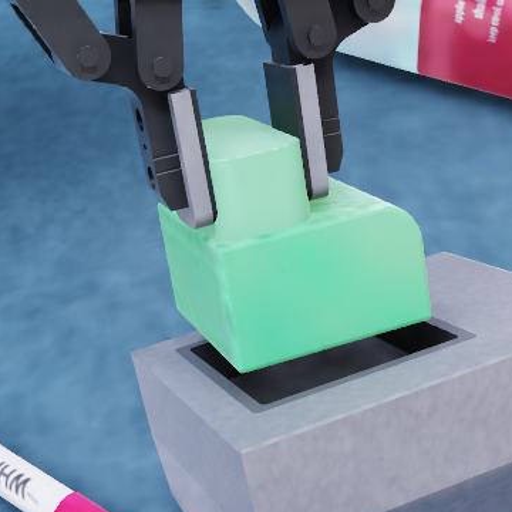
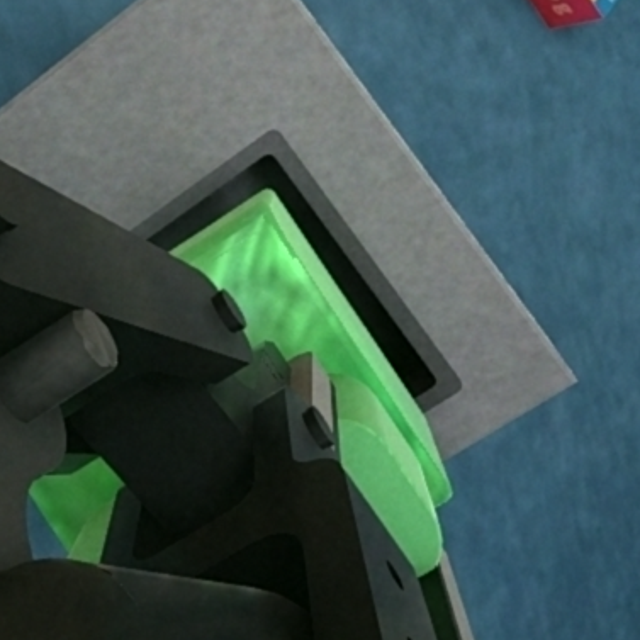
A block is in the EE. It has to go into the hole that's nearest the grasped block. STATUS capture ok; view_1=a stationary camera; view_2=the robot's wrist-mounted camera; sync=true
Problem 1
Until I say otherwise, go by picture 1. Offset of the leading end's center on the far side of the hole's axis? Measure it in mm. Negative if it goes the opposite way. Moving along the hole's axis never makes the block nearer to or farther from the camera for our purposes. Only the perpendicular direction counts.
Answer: 1.8
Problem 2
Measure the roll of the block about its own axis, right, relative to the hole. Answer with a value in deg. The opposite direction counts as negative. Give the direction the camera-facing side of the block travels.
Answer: -2
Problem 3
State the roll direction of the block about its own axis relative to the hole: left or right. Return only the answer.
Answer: left
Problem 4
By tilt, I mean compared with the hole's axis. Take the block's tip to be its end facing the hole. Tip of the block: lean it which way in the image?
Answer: Right
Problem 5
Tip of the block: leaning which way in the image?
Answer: Left
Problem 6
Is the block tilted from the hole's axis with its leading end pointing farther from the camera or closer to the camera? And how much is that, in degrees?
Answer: farther, 3°
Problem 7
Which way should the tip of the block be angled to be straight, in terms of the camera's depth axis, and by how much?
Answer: Toward the camera, 3°
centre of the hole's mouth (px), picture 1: [316, 343]
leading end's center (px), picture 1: [297, 315]
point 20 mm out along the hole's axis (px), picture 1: [303, 281]
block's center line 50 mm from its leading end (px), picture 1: [272, 156]
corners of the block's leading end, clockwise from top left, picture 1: [176, 310], [344, 265], [434, 319], [240, 376]
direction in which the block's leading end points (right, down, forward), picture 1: [0.15, 0.93, 0.32]
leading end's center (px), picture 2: [223, 382]
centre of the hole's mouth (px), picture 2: [231, 349]
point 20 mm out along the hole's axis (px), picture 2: [219, 381]
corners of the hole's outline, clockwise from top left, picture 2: [37, 317], [270, 150], [440, 382], [195, 533]
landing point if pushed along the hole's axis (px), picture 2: [228, 366]
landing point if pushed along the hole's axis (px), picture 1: [303, 343]
